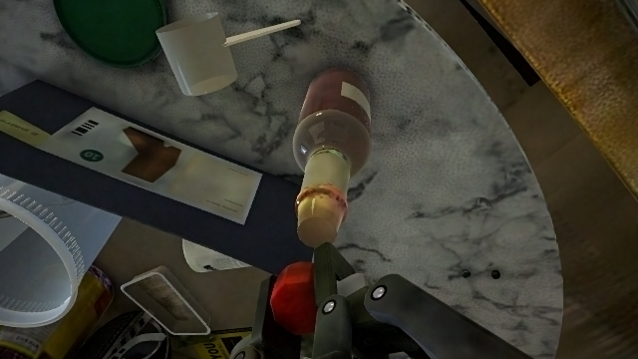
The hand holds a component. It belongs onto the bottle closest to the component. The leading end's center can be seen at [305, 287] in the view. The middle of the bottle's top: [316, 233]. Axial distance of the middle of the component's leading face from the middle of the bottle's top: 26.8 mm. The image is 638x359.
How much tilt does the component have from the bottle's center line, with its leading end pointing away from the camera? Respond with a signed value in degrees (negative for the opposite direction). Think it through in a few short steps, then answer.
Leading end at [305, 287]
10 mm back along its center line: [303, 302]
If it were straight, that would be at [302, 306]
The difference has a component of 3.7 px closer to the camera
At about 1.76 px/mm, that's 3.7 / 1.76 = 2.1 mm
Its back end leans asin(2.1 / 10) = 12° that way, so its leading end points farther from the camera
Final answer: 12
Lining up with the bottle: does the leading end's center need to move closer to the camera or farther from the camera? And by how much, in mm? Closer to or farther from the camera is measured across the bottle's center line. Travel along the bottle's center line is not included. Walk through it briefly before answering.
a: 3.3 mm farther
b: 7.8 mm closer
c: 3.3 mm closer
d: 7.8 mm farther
Leading end at [305, 287], bottle at [316, 233]
Gap along the axis ≈ 26.8 mm
Pushed straight on, it lands at [312, 245]
Its miss has a component of 13.1 px farther from the camera
Scale that way ≈ 1.67 px/mm
Offset = 13.1 / 1.67 = 7.8 mm
Final answer: b
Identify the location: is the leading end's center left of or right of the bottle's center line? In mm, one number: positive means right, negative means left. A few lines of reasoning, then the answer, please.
Leading end at [305, 287], bottle at [316, 233]
Gap along the axis ≈ 26.8 mm
Pushed straight on, it lands at [312, 245]
Its miss has a component of 2.2 px left
Scale that way ≈ 2.16 px/mm
Offset = 2.2 / 2.16 = 1.0 mm
Final answer: -1.0
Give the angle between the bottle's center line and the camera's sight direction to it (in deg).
39
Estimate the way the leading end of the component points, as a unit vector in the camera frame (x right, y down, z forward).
[0.06, -0.33, 0.94]
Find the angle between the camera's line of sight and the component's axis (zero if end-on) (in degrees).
34
